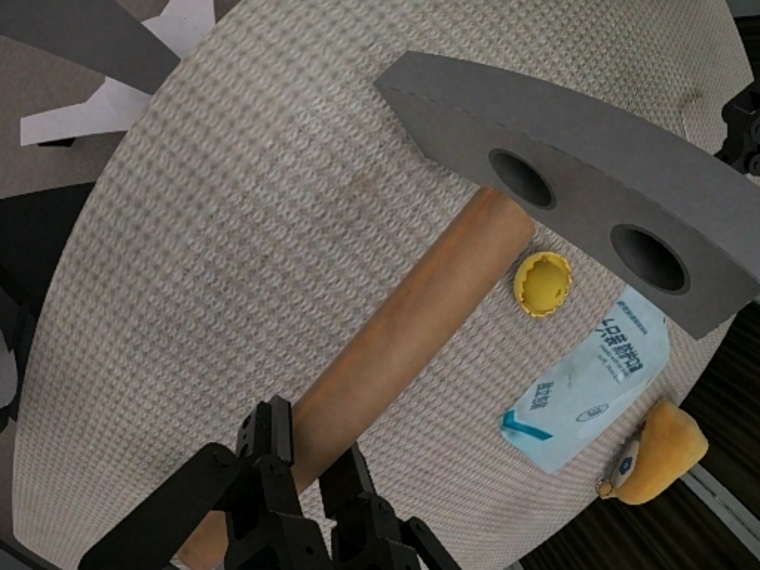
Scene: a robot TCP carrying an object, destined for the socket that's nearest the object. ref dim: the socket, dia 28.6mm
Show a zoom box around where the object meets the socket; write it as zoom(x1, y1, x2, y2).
zoom(250, 90, 620, 460)
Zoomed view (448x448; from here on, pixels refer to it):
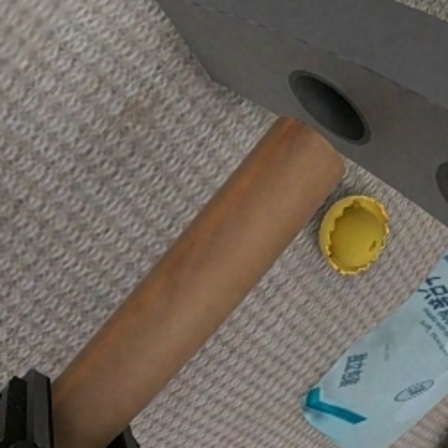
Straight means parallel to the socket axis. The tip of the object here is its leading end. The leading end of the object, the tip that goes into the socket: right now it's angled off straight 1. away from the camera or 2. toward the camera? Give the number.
1
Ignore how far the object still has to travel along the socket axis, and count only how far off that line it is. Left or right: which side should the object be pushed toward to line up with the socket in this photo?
left
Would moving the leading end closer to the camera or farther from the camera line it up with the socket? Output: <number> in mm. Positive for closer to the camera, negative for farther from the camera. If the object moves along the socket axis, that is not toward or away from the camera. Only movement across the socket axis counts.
1.5
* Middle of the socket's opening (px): (328, 108)
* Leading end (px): (310, 146)
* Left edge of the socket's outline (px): (294, 79)
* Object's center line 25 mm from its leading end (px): (262, 206)
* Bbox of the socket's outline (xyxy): [294, 75, 364, 140]
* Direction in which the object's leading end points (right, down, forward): [0.64, -0.76, -0.06]
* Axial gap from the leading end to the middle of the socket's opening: 13.5 mm
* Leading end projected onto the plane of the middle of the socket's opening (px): (335, 117)
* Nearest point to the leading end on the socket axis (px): (303, 138)
